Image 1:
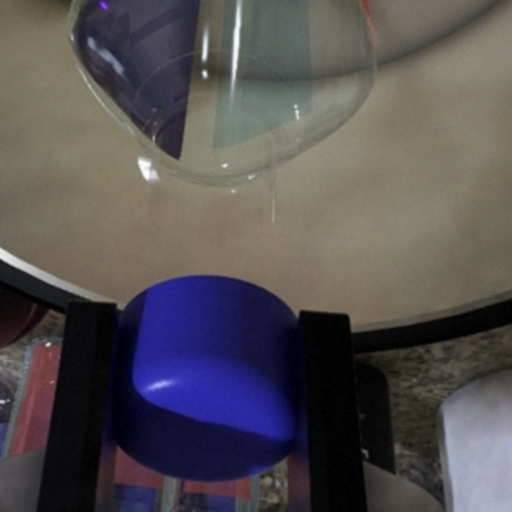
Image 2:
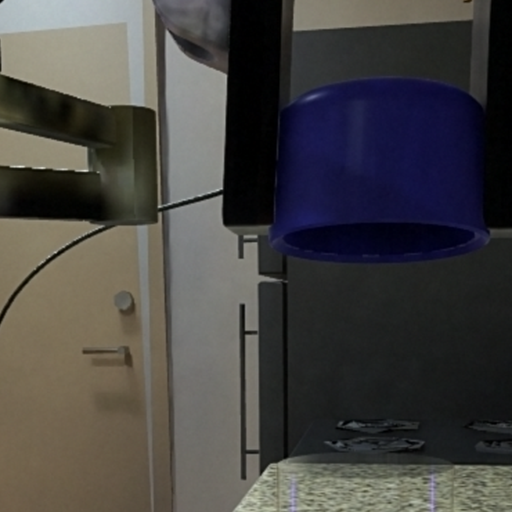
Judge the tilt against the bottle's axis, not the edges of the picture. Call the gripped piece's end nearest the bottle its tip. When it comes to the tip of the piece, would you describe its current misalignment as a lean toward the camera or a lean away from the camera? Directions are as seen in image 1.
Away
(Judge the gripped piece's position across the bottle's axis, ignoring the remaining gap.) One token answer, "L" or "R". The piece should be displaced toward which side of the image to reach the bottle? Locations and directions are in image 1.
L
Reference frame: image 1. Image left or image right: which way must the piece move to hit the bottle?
Image left
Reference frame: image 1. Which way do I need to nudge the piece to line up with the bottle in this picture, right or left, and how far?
Left, 1.7 mm
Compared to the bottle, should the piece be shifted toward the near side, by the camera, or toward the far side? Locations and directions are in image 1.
Toward the far side, 2.0 mm.
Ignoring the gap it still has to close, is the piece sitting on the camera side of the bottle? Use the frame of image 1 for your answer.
Yes
